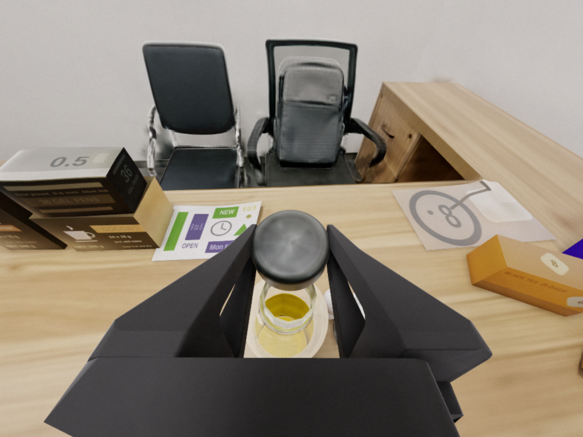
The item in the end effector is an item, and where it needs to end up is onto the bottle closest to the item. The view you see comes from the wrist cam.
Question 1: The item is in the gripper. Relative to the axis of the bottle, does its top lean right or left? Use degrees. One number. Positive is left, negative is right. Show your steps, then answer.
Lower end at (290, 254)
10 mm back along its center line: (290, 247)
If it were straight, that would be at (291, 244)
The difference has a component of 0.9 px left
At about 1.86 px/mm, that's 0.9 / 1.86 = 0.5 mm
Its top leans asin(0.5 / 10) = 3° that way, so its lower end points right
Answer: 3

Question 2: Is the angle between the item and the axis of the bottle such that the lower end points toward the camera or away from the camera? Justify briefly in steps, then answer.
If it were straight, the item would be seen about 29° from end-on
It's seen about 22° from end-on
Its top leans 29 - 22 = 7° toward the camera, so its lower end points away from the camera
Answer: away

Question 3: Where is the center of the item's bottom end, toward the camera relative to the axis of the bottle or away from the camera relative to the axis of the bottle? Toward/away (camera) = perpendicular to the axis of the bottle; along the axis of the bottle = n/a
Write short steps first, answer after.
Lower end at (290, 254), bottle at (289, 293)
Gap along the axis ≈ 29.3 mm
Pushed straight on, it lands at (288, 275)
Its miss has a component of 18.3 px away from the camera
Scale that way ≈ 1.46 px/mm
Offset = 18.3 / 1.46 = 12.5 mm
Answer: away
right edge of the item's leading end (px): (326, 257)
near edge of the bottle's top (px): (285, 323)
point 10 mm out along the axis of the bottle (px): (289, 288)
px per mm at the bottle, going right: 1.5
